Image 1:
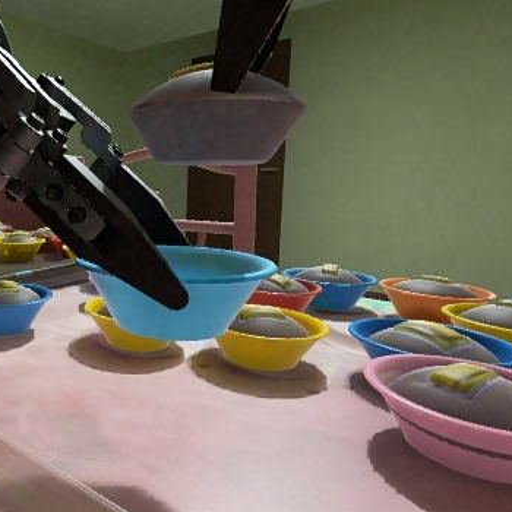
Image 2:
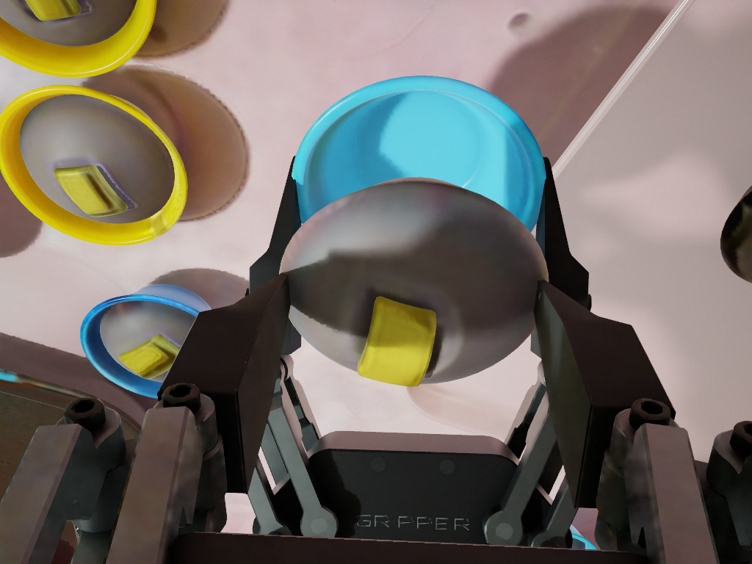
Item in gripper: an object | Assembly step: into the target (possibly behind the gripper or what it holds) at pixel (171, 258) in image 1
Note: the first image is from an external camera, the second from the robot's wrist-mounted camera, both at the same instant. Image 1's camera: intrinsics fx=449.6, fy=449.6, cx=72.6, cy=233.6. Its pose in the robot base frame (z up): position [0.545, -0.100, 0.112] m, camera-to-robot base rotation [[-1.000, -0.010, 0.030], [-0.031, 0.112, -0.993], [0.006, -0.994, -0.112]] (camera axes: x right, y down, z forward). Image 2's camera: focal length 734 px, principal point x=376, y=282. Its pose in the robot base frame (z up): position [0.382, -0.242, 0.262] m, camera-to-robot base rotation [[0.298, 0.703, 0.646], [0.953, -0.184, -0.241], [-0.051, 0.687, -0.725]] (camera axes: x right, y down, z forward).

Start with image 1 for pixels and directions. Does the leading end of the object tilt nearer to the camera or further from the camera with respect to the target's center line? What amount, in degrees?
0°
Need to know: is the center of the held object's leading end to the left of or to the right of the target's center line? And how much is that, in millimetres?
13.2 mm right
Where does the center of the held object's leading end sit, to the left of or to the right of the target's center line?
Right
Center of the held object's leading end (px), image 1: x=210, y=163
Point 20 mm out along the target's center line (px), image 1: x=173, y=208
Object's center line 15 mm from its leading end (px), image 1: x=211, y=123
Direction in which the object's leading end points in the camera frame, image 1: [-0.01, 0.99, 0.11]
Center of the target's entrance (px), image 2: x=418, y=195
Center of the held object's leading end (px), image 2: x=415, y=242
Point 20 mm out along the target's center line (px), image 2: x=418, y=237
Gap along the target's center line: 37.6 mm
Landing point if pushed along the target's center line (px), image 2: x=416, y=158
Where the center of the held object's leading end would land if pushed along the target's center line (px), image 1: x=206, y=260
